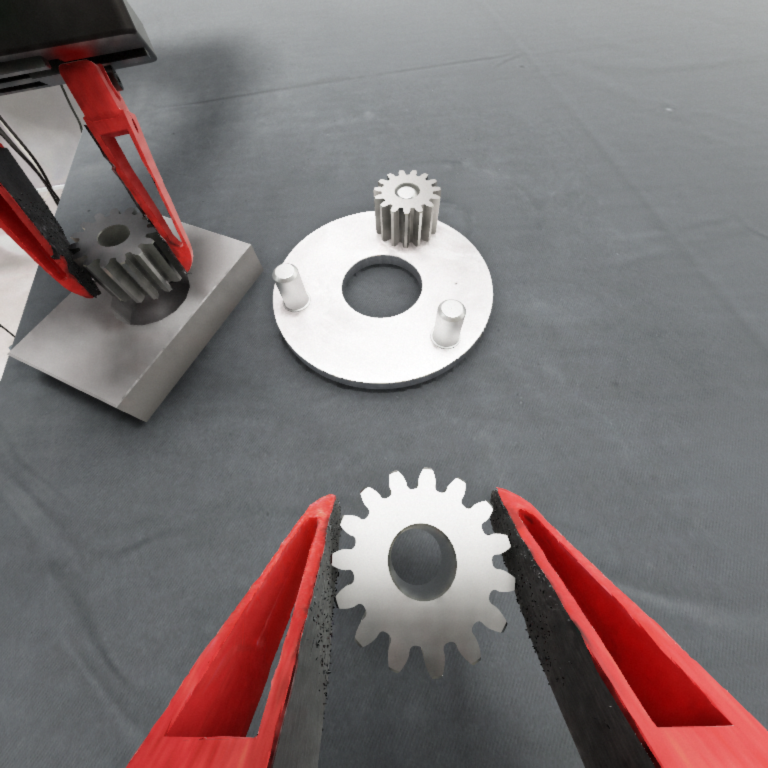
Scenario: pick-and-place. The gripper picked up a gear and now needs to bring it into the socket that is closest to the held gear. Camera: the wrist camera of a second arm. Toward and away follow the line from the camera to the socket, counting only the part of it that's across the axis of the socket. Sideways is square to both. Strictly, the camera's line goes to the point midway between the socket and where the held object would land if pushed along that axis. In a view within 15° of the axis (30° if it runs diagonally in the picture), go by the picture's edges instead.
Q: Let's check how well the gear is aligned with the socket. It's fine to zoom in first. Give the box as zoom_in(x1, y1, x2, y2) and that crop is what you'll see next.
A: zoom_in(90, 200, 270, 380)
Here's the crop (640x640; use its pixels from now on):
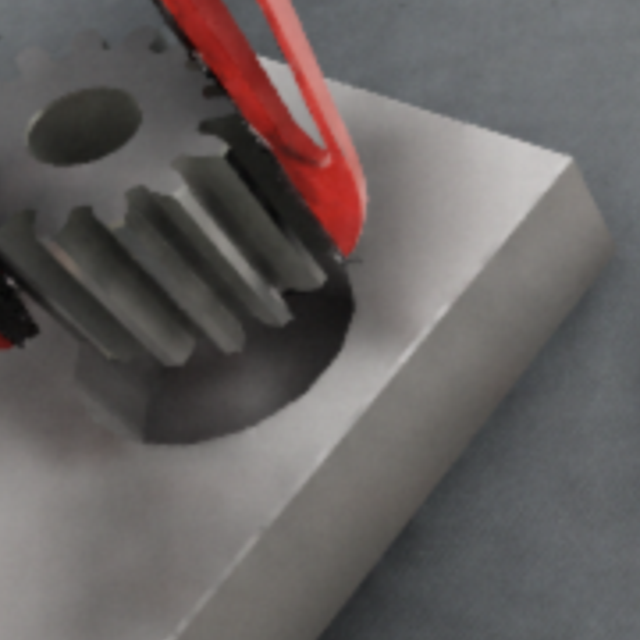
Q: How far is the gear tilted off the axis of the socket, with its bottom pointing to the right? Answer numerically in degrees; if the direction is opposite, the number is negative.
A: -2
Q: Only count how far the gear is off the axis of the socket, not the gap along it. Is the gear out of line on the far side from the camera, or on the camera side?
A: On the far side from the camera, 2 mm.
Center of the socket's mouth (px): (215, 332)
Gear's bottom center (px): (201, 261)
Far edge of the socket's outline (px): (149, 262)
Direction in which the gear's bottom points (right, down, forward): [-0.01, 0.43, 0.90]
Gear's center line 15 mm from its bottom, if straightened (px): (132, 187)
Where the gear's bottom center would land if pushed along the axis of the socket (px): (243, 306)
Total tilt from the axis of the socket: 2°
